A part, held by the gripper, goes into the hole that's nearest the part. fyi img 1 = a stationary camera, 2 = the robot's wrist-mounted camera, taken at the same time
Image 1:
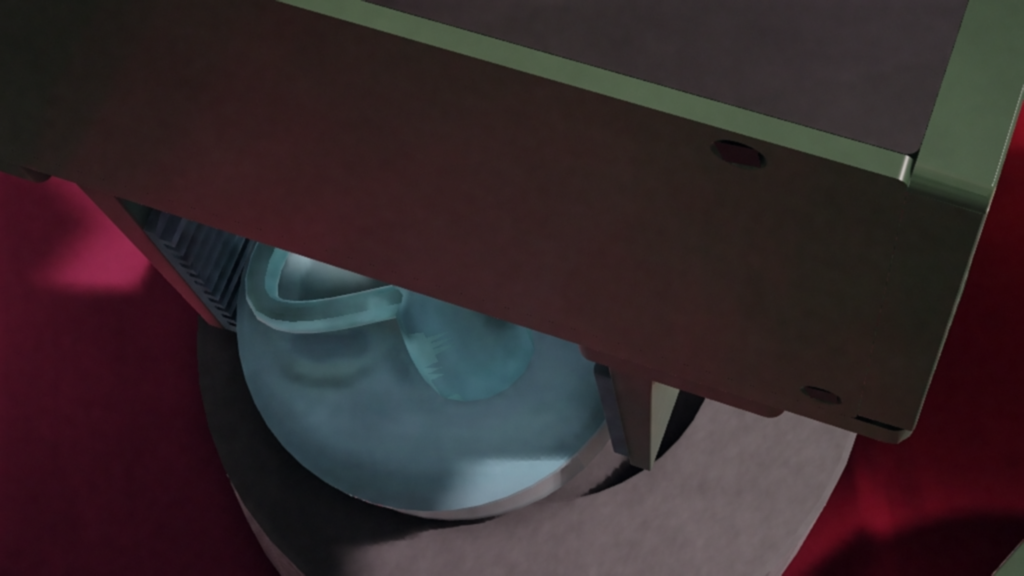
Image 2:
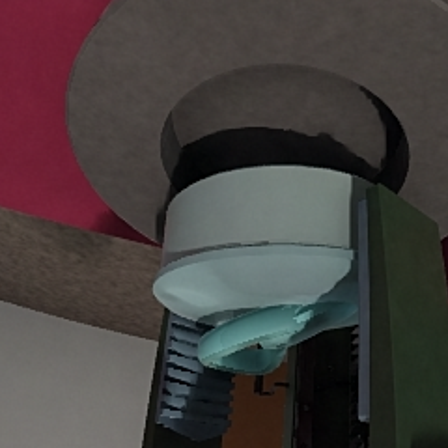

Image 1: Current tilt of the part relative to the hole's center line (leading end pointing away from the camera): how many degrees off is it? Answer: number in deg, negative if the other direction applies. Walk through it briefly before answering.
Leading end at (460, 337)
20 mm back along its center line: (438, 308)
If it were straight, that would be at (458, 291)
The difference has a component of 15.4 px nearer to the camera
At about 5.67 px/mm, that's 15.4 / 5.67 = 2.7 mm
Its back end leans asin(2.7 / 20) = 8° that way, so its leading end points further from the camera
=> 8
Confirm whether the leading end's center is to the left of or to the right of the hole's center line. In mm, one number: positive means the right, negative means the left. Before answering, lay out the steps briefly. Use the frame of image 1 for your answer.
Leading end at (460, 337), hole at (533, 322)
Gap along the axis ≈ 7.9 mm
Pushed straight in, it lands at (461, 353)
Its miss has a component of 72.2 px to the left
Scale that way ≈ 5.63 px/mm
Offset = 72.2 / 5.63 = 12.8 mm
=> -12.8
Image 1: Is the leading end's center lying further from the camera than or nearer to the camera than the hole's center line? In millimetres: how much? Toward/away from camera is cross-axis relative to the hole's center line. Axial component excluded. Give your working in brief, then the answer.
Image 1: leading end at (460, 337), hole at (533, 322)
Image 2: leading end at (282, 223), hole at (283, 167)
Let g be the gap along the axis, d the offset away from image 1's camera, and s the offset to the right in image 1
s ≈ -12.8 mm
In image 1 it looks -3.1 mm out along the axis: 0.38 g + 0.93 d + 0.05 s = -3.1
In image 2 it looks 15.4 mm out along the axis: 0.74 g - 0.24 d - 0.63 s = 15.4
Solving: g = 8.0 mm, d = -5.9 mm
=> 5.9 mm nearer
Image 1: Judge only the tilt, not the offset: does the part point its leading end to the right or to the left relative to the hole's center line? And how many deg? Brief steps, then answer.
Leading end at (460, 337)
20 mm back along its center line: (438, 308)
If it were straight, that would be at (458, 291)
The difference has a component of 19.4 px to the left
At about 6.15 px/mm, that's 19.4 / 6.15 = 3.2 mm
Its back end leans asin(3.2 / 20) = 9° that way, so its leading end points to the right
=> 9° right
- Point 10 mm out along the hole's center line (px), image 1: (534, 301)
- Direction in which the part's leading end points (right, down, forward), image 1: [0.15, 0.26, 0.95]
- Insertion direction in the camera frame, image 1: [-0.01, 0.39, 0.92]
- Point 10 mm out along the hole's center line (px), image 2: (281, 196)
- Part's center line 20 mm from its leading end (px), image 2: (283, 293)
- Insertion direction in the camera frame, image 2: [0.06, -0.76, 0.65]
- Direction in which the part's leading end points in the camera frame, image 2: [0.00, -0.87, 0.48]
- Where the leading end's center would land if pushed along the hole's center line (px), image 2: (284, 200)
